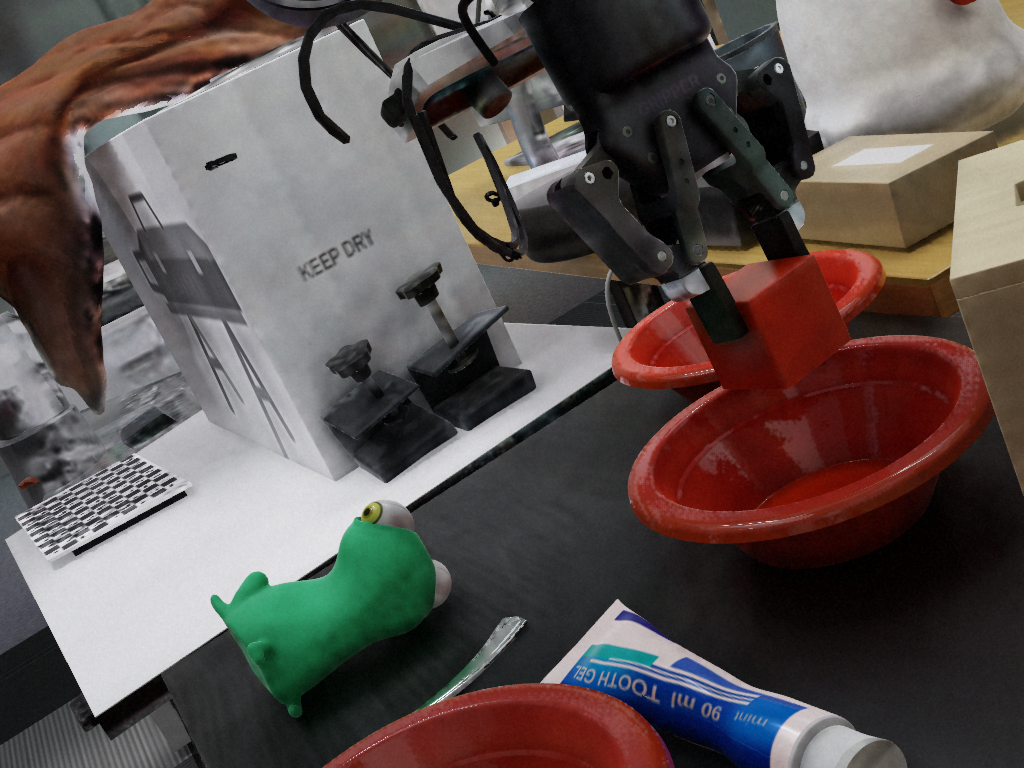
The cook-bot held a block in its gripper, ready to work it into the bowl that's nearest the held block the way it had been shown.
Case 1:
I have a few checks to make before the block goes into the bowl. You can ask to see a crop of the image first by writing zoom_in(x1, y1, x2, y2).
zoom_in(514, 180, 1024, 690)
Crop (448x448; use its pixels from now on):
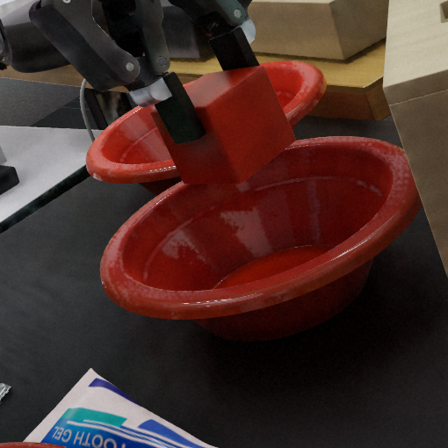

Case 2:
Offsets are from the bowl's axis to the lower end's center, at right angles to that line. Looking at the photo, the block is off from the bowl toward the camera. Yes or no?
No

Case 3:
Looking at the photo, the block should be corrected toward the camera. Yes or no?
Yes

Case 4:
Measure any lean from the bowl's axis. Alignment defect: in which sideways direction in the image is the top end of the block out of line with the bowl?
Left

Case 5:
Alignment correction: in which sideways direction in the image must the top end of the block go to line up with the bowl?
Right

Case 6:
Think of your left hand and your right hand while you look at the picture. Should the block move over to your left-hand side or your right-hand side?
It should move over to the left-hand side.

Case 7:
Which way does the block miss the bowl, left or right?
right

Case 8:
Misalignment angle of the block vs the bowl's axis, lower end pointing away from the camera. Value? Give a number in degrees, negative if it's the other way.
-3

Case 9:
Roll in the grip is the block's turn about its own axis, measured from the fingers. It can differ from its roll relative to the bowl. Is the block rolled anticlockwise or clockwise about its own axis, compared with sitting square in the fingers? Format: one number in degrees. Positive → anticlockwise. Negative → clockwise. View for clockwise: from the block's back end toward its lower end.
-1

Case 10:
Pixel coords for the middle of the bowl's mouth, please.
(251, 213)

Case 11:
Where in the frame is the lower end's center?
(239, 163)

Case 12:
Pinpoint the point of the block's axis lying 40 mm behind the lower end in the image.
(209, 98)

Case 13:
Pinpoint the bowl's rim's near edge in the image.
(275, 275)

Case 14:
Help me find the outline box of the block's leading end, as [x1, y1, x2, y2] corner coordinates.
[183, 140, 297, 184]

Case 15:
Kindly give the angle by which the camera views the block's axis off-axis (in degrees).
71°

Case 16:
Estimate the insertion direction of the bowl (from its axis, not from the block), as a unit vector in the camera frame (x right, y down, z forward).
[0.41, 0.86, 0.30]

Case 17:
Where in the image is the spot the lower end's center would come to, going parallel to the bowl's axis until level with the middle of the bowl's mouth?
(252, 197)
